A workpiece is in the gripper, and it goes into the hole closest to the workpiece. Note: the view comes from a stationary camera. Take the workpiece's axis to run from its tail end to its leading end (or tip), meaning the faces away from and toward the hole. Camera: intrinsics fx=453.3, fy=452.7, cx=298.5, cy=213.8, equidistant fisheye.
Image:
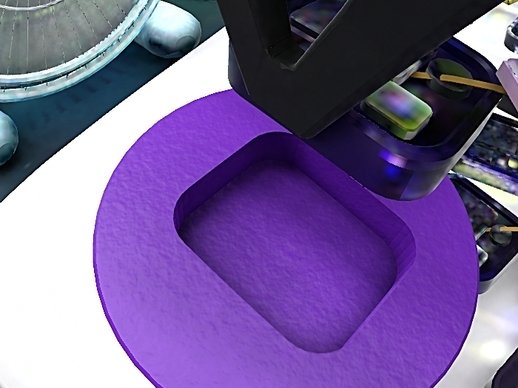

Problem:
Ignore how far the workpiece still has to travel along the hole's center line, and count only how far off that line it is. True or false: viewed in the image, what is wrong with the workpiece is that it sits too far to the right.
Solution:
True
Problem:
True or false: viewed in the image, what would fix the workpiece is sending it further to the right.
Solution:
False
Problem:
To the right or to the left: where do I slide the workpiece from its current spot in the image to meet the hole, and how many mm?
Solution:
To the left, 1.6 mm
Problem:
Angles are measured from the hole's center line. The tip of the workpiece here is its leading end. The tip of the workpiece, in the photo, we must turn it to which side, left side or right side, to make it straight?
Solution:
left
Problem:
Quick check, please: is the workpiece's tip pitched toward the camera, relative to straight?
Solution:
Yes
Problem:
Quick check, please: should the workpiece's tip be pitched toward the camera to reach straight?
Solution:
No
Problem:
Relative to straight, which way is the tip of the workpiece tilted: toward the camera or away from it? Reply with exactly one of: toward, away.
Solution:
toward
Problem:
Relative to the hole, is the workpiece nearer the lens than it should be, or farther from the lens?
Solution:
Farther
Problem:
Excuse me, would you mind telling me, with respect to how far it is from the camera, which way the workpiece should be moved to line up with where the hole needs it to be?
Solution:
Nearer the camera
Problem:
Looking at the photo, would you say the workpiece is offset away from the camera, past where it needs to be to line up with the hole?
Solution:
Yes
